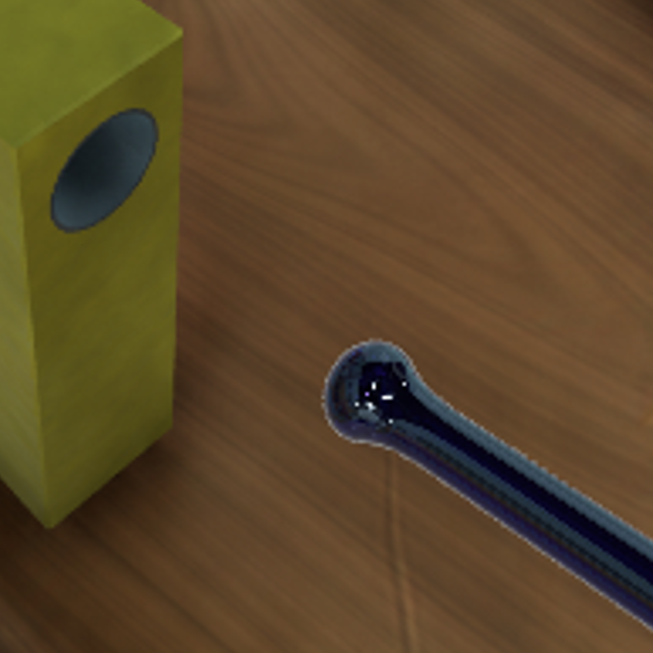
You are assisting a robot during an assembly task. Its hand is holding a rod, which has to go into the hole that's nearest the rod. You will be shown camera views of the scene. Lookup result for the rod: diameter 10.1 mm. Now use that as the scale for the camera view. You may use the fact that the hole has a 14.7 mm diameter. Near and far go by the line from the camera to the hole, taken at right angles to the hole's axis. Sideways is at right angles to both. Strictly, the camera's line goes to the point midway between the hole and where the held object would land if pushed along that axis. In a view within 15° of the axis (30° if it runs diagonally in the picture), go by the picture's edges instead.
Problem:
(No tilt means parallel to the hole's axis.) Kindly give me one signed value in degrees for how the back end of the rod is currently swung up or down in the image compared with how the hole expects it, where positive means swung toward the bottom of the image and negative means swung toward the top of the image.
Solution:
-5°

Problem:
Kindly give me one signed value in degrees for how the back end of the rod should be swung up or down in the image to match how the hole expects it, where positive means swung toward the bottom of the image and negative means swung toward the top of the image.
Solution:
+5°

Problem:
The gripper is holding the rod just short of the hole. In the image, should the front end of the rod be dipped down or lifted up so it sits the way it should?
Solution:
up

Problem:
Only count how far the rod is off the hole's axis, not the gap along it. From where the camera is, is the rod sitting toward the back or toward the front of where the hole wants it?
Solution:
back

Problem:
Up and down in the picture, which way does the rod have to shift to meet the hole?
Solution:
Up
